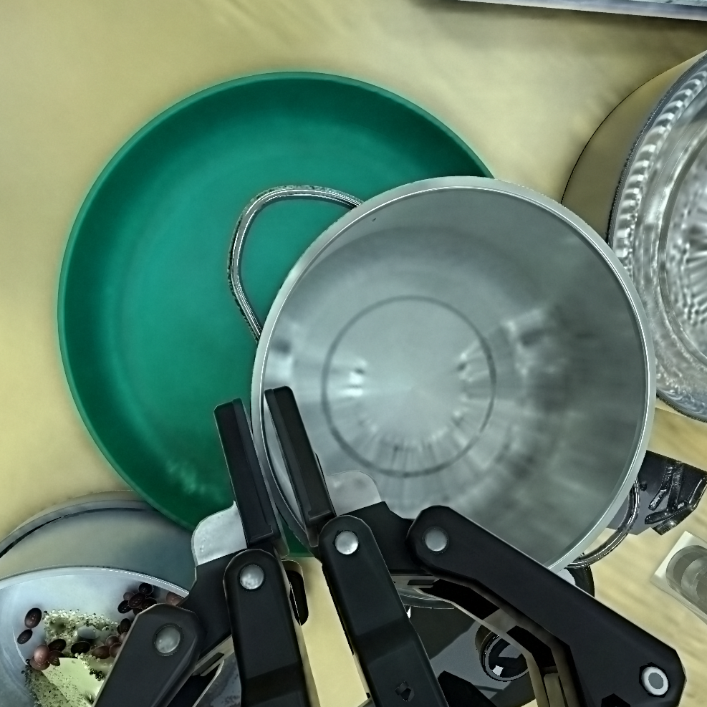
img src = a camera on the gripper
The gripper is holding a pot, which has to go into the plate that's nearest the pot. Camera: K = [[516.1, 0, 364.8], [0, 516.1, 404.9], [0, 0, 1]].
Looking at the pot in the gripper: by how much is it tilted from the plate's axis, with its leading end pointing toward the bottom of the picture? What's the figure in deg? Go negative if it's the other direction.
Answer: 7
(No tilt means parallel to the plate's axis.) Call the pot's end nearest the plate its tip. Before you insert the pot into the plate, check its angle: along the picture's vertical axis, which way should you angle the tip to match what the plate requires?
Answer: Up
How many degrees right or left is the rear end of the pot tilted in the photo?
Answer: 2° right.
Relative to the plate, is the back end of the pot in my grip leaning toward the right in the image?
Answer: Yes
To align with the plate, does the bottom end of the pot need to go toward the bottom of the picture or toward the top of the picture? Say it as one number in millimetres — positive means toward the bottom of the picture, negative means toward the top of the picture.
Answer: -17.1
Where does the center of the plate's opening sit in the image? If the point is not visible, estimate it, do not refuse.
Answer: (320, 340)
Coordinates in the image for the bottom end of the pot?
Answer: (410, 387)
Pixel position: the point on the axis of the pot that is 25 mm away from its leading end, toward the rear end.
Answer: (433, 393)
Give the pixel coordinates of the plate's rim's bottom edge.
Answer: (324, 552)
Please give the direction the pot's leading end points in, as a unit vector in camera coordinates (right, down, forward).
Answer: [-0.22, -0.11, 0.97]
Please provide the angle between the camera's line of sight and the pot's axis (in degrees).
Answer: 18
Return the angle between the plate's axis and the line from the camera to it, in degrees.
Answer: 9
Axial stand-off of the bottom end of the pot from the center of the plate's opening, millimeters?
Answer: Unclear when looking along the axis: about 5 to 26 mm. A look from the side would settle it.
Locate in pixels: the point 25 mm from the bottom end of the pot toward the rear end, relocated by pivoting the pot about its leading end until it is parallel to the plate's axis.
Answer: (431, 402)
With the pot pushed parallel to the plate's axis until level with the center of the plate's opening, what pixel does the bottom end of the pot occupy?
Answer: (401, 381)
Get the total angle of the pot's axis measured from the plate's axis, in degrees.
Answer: 7
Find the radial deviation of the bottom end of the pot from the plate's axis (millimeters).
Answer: 36.9
